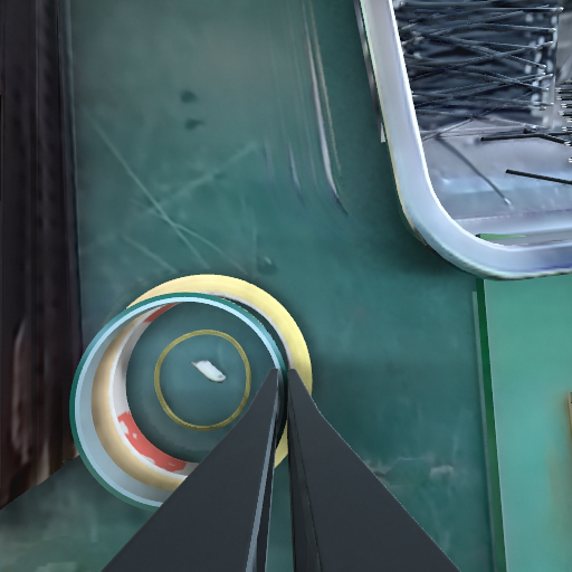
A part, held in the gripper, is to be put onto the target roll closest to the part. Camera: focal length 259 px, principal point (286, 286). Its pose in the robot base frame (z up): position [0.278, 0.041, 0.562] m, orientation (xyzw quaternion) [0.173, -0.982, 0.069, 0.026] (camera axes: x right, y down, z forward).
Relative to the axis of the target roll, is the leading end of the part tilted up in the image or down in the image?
Up
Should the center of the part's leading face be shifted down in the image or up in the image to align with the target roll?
Up
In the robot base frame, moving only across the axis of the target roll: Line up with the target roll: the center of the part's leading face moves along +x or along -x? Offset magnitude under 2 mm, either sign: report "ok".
-x
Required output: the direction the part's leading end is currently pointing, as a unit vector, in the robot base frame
[0.01, -0.04, -1.00]
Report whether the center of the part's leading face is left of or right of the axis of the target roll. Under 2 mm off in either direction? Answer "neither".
Left
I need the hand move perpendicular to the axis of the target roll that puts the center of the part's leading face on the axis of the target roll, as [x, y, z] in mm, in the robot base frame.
[-4.0, -5.1, 0.0]
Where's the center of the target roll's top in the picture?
(204, 382)
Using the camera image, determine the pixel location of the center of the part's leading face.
(187, 393)
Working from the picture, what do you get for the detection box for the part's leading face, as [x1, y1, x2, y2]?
[82, 293, 287, 500]
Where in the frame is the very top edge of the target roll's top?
(208, 273)
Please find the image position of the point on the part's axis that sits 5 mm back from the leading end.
(183, 397)
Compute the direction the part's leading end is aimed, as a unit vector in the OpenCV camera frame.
[-0.07, 0.08, 0.99]
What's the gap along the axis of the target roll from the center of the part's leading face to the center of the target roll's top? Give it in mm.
5 mm
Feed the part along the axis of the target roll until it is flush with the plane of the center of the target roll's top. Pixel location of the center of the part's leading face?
(190, 390)
